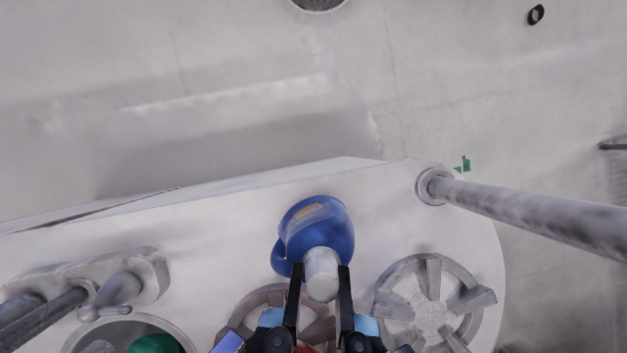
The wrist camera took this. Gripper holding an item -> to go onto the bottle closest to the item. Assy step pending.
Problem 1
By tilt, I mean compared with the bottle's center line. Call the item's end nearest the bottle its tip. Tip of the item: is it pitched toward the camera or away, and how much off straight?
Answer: Toward, 5°
